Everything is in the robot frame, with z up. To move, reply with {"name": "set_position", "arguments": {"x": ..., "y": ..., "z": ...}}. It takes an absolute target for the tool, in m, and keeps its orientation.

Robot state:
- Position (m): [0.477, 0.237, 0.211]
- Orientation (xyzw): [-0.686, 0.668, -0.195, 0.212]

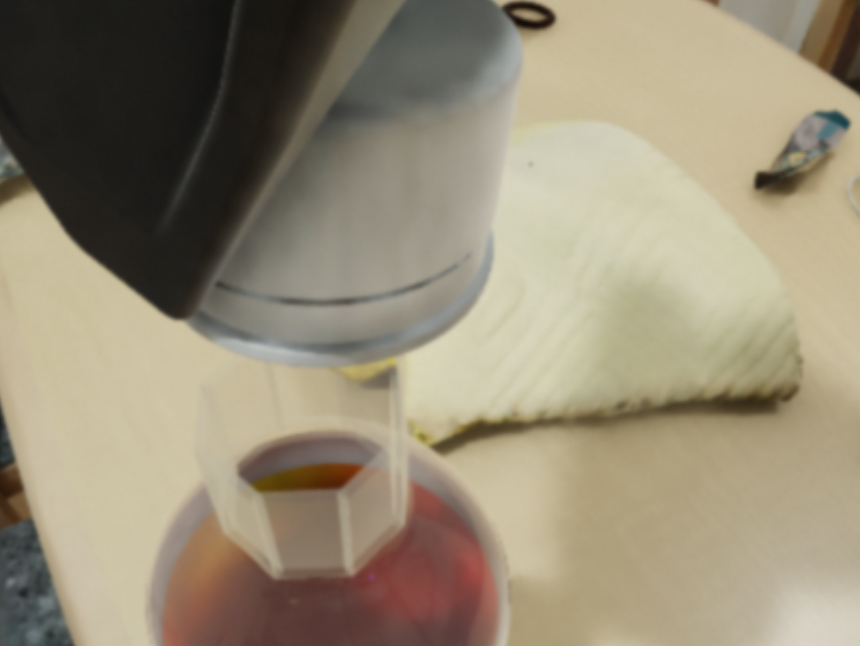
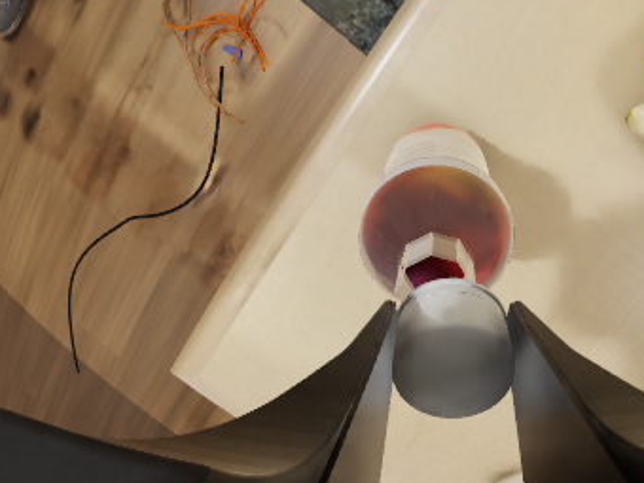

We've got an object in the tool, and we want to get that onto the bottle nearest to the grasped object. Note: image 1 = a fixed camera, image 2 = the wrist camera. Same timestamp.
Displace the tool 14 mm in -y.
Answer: {"name": "set_position", "arguments": {"x": 0.477, "y": 0.223, "z": 0.211}}
